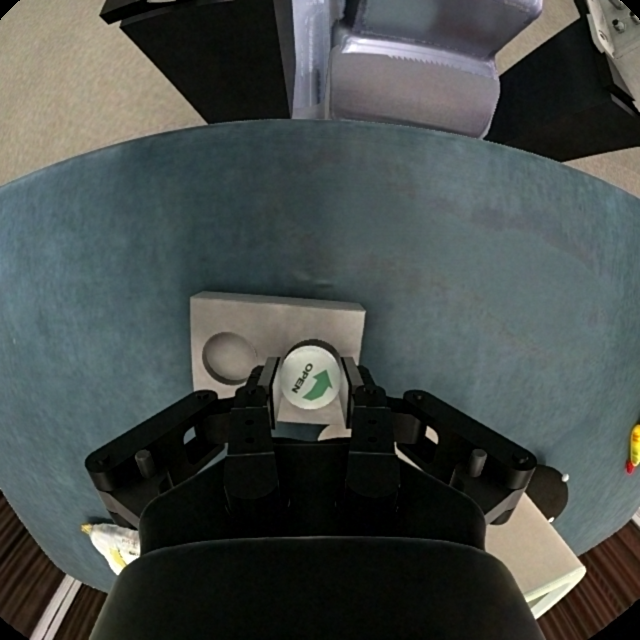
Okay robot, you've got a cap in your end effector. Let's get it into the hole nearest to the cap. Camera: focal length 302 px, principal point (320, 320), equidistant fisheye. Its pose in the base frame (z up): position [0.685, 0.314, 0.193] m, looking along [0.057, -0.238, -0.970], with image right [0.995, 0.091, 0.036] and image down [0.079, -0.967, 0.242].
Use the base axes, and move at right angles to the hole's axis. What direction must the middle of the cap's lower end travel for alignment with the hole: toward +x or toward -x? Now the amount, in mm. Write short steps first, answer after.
Move to the right ≈ 1.6 mm, along [0.99, 0.10, 0.00]
Move away from the viewer ≈ 2.7 mm, along [0.10, -0.99, 0.00]
x: 1.6 × 0.99 + 2.7 × 0.1 = 1.9 mm
So: 1.9 mm +x

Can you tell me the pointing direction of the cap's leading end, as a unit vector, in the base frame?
[0.02, -0.22, -0.98]

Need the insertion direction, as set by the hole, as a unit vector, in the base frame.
[0.00, 0.00, -1.00]

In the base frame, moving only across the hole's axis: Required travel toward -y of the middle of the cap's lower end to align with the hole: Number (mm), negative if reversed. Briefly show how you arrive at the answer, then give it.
Move to the right ≈ 1.6 mm, along [0.99, 0.10, 0.00]
Move away from the viewer ≈ 2.7 mm, along [0.10, -0.99, 0.00]
y: 1.6 × 0.1 + 2.7 × -0.99 = -2.5 mm
So: 2.5

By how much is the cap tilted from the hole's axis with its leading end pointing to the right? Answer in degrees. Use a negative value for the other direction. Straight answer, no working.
0

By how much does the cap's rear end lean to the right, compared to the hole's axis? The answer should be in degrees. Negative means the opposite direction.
0

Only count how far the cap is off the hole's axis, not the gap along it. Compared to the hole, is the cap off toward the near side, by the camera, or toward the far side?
Toward the near side, 2.7 mm.

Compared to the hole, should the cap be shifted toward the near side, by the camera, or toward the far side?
Toward the far side, 2.7 mm.

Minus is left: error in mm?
-1.6 mm

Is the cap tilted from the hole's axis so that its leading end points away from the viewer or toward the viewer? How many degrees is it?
13° away

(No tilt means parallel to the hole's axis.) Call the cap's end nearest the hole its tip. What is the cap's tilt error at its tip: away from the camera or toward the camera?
The tip is off by 13° away from the camera.
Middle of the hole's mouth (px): (312, 366)
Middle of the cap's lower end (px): (310, 374)
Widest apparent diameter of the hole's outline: 58 px
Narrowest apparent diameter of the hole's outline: 53 px
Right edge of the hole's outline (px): (342, 366)
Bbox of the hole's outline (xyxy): [283, 339, 341, 392]
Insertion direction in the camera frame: [-0.04, -0.24, 0.97]
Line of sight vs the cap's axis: 12°
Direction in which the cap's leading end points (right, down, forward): [-0.04, -0.03, 1.00]
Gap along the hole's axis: 17.1 mm
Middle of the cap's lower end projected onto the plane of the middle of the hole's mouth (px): (310, 362)
